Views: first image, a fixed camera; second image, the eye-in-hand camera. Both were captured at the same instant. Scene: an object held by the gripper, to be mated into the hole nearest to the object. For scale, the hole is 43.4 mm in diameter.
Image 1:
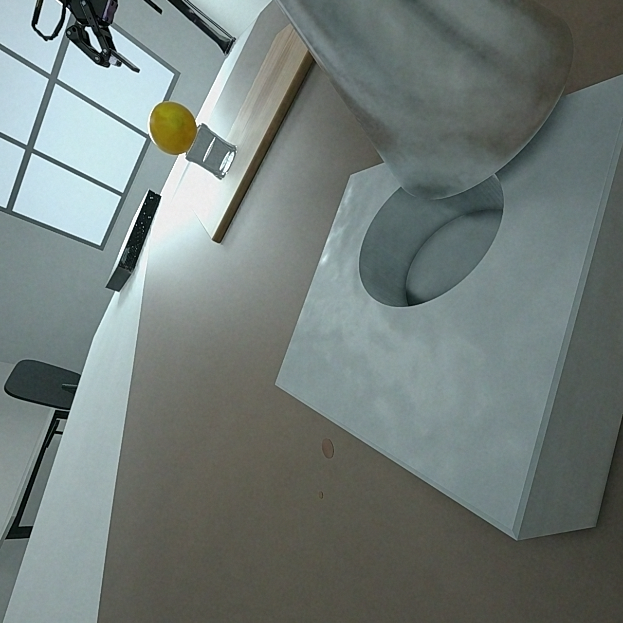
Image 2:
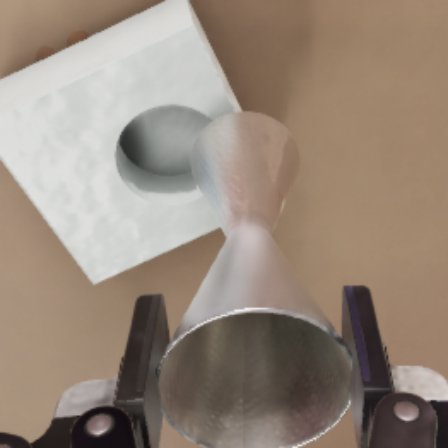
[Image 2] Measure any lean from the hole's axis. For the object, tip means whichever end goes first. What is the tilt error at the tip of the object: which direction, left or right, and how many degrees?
Right, 7°

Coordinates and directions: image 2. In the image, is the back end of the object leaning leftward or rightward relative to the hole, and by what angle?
Leftward, 7°

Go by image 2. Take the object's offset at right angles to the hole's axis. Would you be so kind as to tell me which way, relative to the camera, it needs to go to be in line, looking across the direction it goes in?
Toward the camera

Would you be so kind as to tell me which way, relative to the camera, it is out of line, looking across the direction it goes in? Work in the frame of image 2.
Away from the camera

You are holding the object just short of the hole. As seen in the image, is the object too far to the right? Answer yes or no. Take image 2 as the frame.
Yes

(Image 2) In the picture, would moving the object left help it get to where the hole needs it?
Yes
